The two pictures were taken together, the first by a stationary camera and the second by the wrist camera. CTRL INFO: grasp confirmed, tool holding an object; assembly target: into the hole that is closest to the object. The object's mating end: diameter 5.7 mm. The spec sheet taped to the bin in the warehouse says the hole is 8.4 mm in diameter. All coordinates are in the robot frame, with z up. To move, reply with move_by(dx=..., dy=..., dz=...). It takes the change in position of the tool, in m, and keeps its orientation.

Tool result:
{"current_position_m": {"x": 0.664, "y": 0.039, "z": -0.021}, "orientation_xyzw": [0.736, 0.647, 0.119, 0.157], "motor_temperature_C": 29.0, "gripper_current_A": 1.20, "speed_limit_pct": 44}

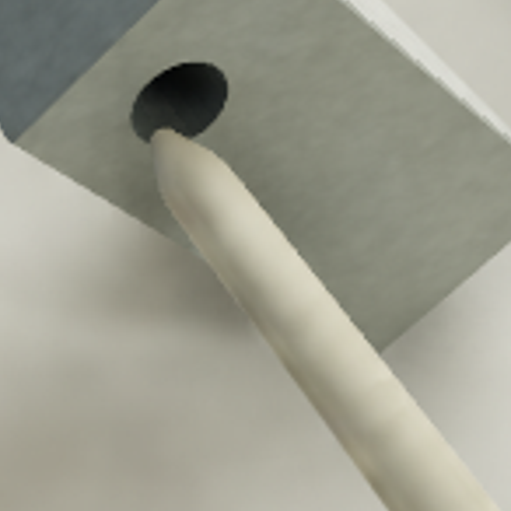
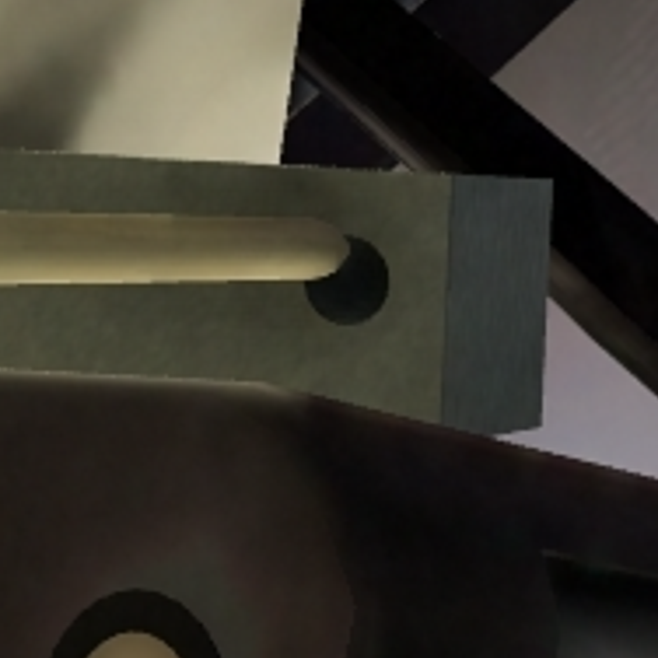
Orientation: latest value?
[0.736, 0.647, 0.119, 0.157]

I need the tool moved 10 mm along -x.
move_by(dx=-0.010, dy=0.000, dz=0.000)
